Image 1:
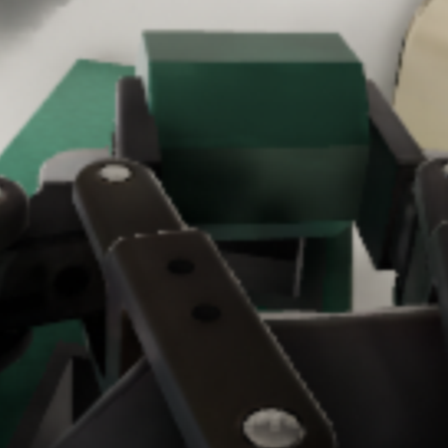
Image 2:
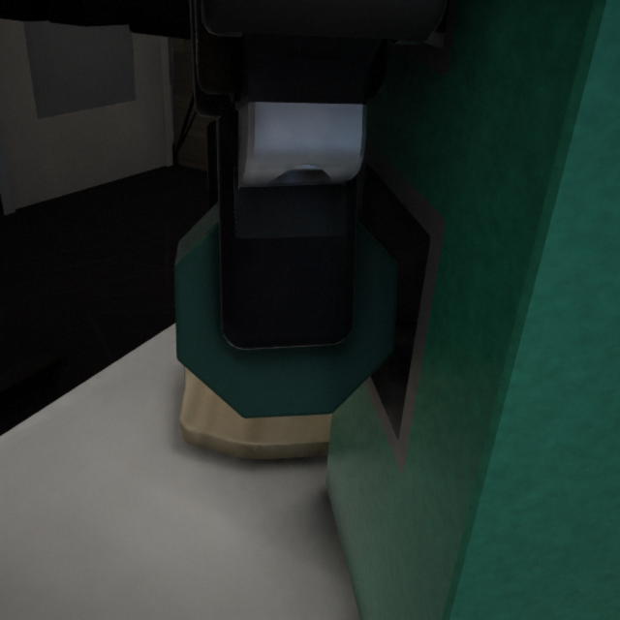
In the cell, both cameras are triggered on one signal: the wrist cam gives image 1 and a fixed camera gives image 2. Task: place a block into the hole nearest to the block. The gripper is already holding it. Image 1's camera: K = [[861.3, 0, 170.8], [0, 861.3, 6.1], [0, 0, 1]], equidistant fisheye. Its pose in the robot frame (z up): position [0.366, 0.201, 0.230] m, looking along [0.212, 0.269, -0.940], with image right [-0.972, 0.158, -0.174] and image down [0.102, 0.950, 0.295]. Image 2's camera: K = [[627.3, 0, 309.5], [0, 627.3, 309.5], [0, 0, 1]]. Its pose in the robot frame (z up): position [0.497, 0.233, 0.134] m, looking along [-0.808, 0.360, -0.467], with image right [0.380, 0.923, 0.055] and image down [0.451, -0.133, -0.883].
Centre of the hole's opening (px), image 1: (202, 225)
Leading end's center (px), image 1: (233, 218)
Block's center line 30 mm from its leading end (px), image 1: (247, 86)
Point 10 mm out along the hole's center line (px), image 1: (207, 183)
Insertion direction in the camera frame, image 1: [-0.07, 0.95, 0.31]
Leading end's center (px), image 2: (366, 289)
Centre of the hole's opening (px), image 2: (381, 291)
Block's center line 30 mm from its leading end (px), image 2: (220, 291)
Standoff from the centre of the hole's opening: 1.2 mm
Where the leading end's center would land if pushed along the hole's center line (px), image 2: (372, 289)
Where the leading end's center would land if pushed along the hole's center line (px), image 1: (233, 223)

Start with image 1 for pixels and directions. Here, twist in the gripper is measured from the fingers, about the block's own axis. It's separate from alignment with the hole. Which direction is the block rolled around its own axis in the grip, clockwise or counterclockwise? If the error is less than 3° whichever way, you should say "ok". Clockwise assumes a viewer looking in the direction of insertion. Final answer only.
ok

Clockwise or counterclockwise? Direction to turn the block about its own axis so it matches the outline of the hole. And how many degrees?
Clockwise, 17°

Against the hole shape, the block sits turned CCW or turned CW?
CCW

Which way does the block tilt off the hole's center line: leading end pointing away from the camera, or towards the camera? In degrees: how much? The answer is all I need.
Away, 1°

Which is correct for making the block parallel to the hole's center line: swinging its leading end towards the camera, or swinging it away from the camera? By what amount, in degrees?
Towards, 1°

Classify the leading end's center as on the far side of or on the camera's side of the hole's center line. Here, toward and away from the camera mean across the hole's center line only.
Far side

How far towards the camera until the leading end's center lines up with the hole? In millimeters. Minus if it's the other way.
+2.0
